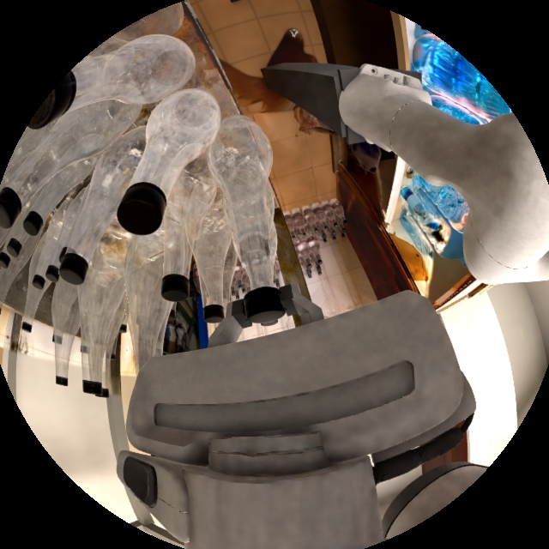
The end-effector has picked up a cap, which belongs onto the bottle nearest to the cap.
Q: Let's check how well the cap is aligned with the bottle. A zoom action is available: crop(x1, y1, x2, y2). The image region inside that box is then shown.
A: crop(200, 210, 320, 330)
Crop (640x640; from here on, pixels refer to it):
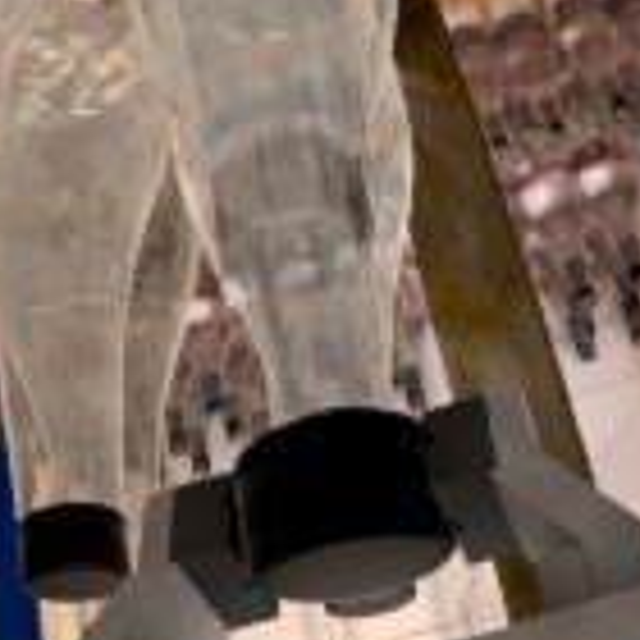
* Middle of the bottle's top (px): (296, 253)
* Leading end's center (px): (334, 457)
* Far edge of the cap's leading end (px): (341, 496)
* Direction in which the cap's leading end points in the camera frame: [-0.19, -0.85, 0.50]
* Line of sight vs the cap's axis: 65°
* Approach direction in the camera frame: [-0.19, -0.85, 0.49]
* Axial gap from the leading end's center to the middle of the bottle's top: 28.3 mm
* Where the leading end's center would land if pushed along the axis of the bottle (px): (304, 296)
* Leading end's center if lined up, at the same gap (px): (327, 422)
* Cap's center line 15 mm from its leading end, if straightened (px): (352, 553)
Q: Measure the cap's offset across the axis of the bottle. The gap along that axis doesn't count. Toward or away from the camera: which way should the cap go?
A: Toward the camera
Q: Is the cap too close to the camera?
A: No.
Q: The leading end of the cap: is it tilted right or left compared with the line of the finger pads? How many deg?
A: 0°
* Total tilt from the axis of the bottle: 0°
